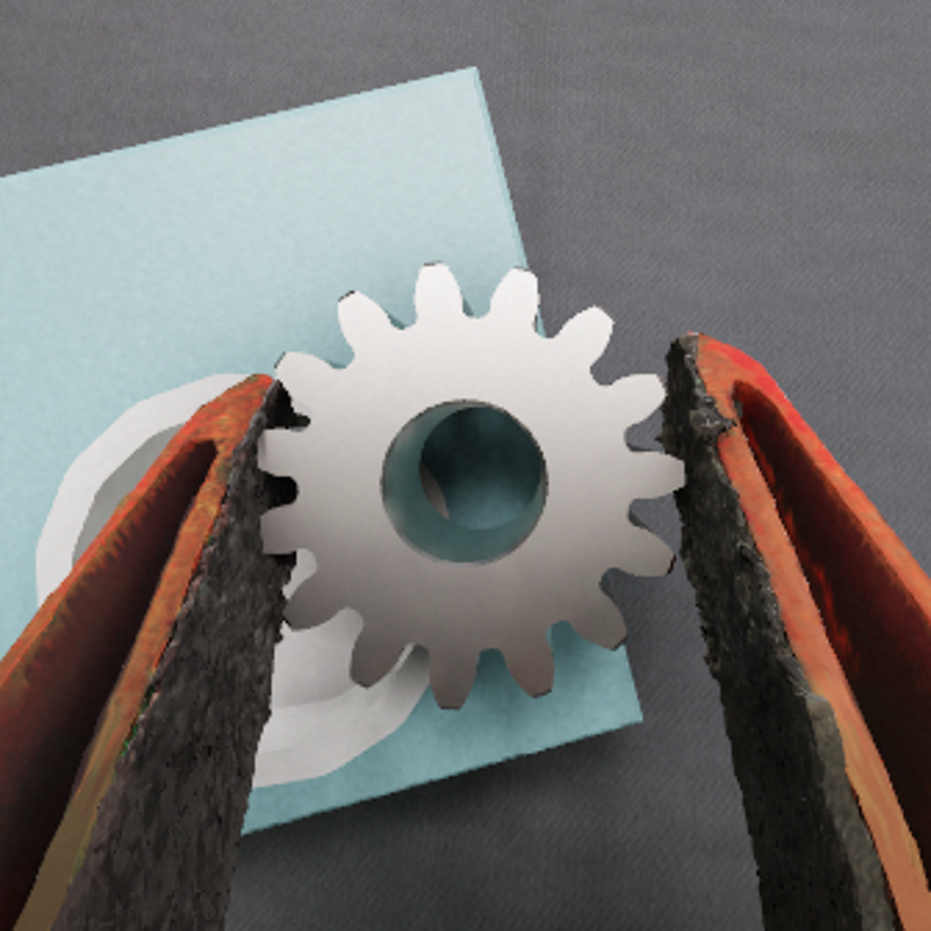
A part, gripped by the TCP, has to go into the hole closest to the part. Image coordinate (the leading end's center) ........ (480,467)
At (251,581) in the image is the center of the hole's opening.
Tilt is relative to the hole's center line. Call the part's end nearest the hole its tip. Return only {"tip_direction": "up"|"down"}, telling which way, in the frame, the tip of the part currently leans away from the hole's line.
{"tip_direction": "down"}
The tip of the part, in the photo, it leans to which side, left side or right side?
right
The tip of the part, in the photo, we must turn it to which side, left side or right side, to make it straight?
left
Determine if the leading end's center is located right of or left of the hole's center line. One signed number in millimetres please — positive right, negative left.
29.8
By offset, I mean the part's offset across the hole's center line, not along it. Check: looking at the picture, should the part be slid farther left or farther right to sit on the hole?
Farther left
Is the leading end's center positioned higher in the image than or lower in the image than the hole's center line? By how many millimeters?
Higher, 15.5 mm
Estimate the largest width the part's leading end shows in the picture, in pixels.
343 px
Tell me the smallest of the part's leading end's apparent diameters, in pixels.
338 px
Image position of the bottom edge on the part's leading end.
(480,641)
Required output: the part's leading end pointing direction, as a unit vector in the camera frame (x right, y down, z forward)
[-0.01, 0.04, 1.00]
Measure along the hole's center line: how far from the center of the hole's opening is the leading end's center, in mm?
7.0 mm
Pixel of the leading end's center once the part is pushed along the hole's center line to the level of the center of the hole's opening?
(481,461)
